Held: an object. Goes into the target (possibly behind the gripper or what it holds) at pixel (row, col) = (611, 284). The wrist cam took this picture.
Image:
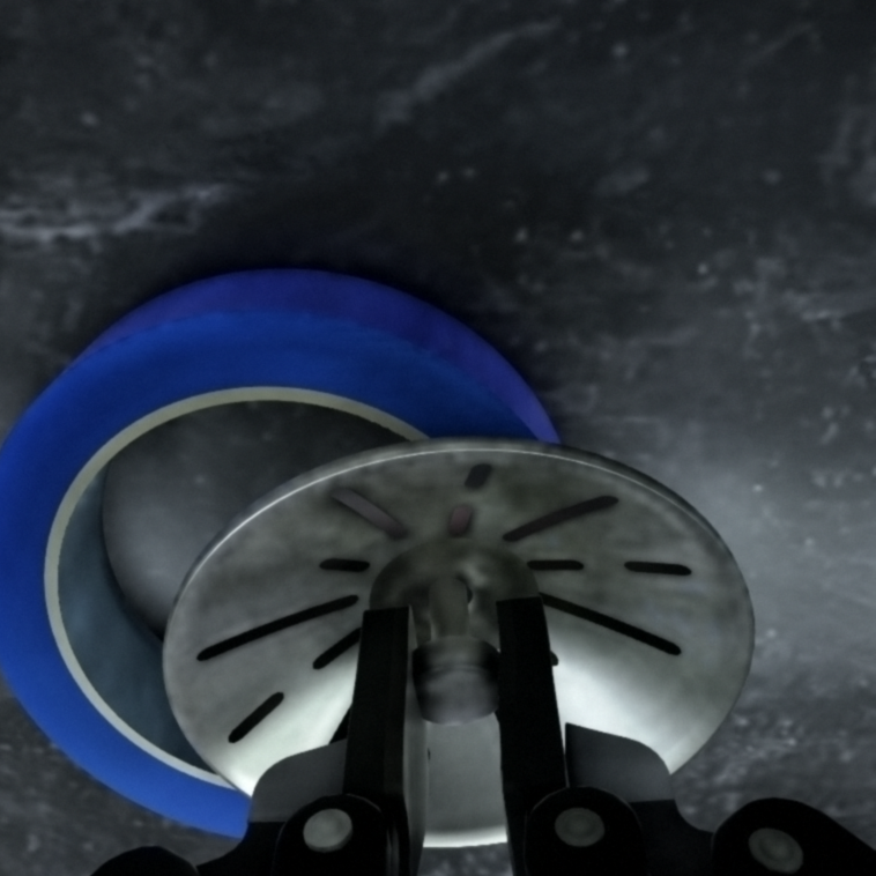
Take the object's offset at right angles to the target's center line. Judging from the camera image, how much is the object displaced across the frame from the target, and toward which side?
27 mm toward the right
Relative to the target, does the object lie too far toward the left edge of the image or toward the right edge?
It lies too far toward the right edge.
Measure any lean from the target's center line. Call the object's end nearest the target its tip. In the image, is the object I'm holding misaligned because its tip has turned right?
No
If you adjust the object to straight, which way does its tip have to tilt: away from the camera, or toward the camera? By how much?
Away from the camera, 12.0 degrees
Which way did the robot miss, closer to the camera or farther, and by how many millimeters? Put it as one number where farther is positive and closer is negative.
-11 mm
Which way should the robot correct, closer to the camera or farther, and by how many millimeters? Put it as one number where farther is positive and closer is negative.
+11 mm
